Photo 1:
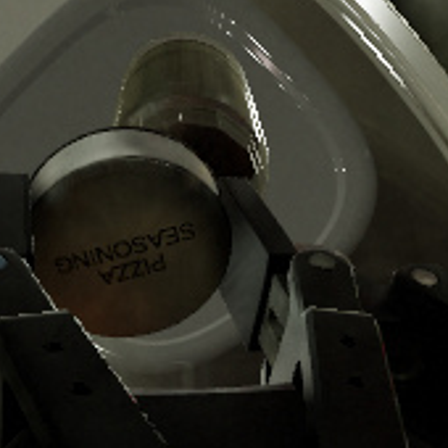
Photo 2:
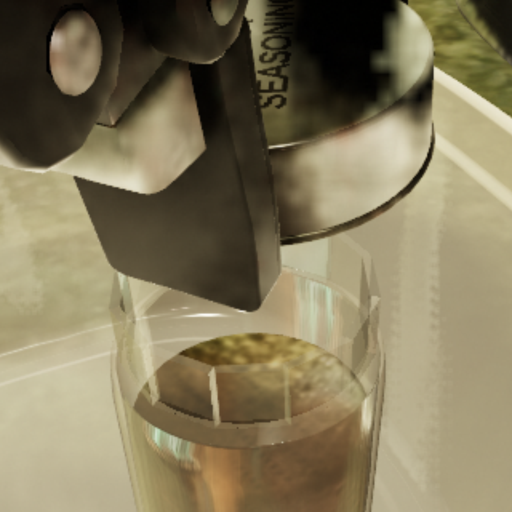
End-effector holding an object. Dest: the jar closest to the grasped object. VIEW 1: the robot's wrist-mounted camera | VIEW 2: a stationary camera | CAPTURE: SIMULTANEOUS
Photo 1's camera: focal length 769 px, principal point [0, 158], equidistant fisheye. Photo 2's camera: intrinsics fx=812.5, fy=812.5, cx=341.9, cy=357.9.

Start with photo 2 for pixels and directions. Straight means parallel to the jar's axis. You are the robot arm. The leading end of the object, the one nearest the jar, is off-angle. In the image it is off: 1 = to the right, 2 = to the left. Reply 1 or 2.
1
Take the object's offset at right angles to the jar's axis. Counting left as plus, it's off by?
-4.6 mm
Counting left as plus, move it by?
4.6 mm
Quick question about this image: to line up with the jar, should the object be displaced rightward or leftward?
It should be displaced leftward.
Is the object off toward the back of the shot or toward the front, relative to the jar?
Toward the back
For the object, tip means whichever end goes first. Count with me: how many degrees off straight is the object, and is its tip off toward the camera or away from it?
7 degrees, away from the camera.
